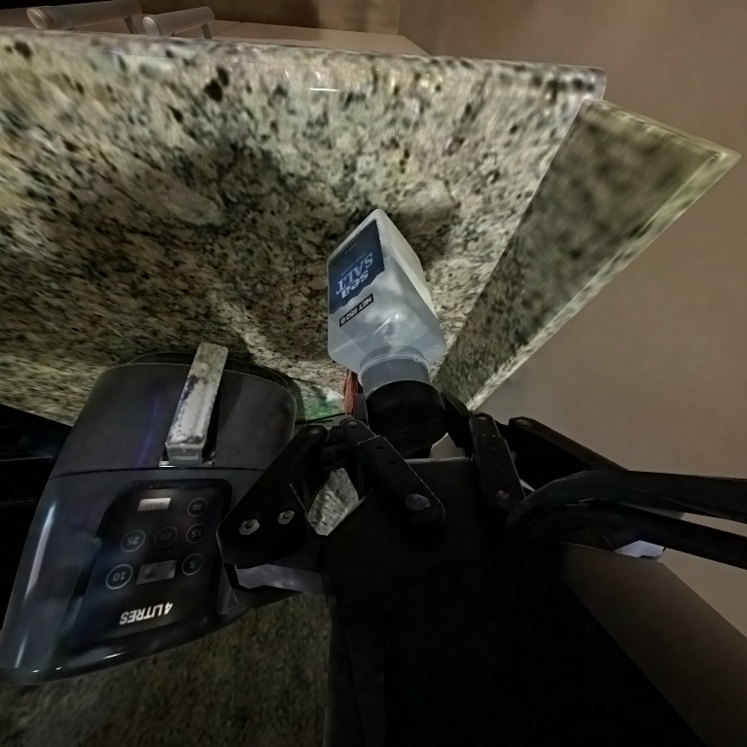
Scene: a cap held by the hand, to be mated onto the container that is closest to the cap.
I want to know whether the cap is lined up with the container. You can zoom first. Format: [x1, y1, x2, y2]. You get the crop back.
[330, 330, 460, 460]
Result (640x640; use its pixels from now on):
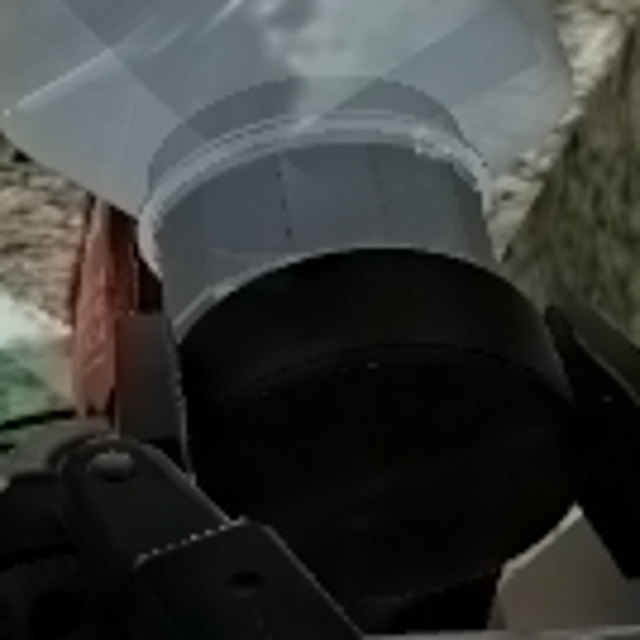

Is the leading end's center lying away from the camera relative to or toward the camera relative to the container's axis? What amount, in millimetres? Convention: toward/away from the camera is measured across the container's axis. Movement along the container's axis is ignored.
0.0 mm

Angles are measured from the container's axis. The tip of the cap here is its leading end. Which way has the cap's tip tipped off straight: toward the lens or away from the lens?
Away from the lens, by 15.8°.

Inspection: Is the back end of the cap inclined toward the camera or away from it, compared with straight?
The back end is inclined 15.8° toward the camera.
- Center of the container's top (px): [334, 329]
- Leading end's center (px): [358, 383]
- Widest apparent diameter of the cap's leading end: 390 px
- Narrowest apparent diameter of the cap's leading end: 244 px
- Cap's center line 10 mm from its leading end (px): [369, 442]
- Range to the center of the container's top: 17.0 cm
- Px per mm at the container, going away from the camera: 2.9
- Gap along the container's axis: 9.0 mm
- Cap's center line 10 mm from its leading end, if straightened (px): [370, 451]
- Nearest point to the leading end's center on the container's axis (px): [344, 386]
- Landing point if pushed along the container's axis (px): [348, 326]
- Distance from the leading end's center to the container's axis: 2.1 mm
